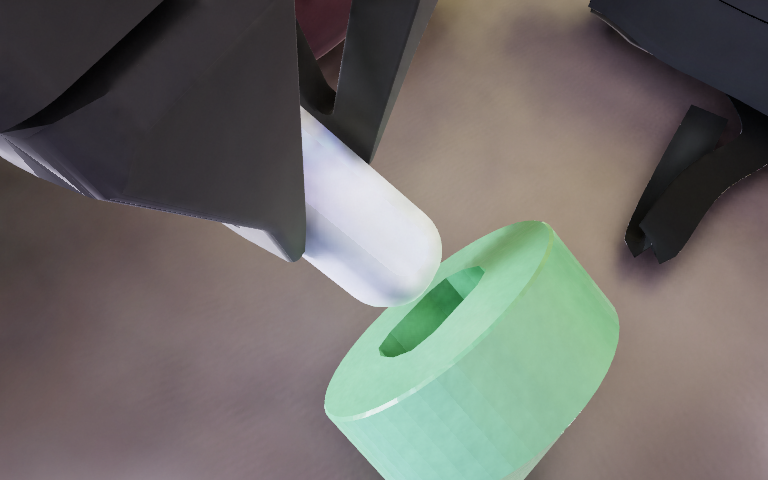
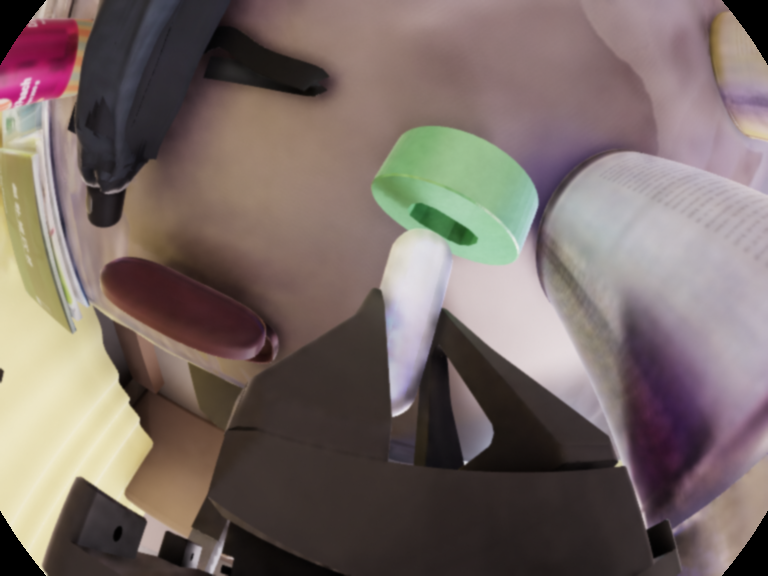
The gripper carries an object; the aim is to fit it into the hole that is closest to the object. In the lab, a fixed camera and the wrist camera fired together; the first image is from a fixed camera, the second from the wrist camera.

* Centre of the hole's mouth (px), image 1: x=430, y=310
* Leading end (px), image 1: x=424, y=283
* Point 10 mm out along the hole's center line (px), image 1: x=401, y=275
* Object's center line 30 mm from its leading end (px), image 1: x=318, y=196
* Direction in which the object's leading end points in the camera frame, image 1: [0.75, 0.62, 0.24]
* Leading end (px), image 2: x=428, y=232
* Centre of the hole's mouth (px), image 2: x=442, y=225
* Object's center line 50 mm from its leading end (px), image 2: x=392, y=363
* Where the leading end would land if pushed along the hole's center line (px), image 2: x=433, y=221
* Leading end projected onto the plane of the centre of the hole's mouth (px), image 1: x=438, y=299
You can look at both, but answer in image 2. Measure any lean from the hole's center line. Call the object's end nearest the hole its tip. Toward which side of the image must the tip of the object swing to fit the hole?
Right
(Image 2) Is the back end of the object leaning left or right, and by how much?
Right, 12.2°
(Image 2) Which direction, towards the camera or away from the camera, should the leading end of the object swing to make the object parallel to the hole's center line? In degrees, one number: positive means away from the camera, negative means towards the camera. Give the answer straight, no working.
-0.8
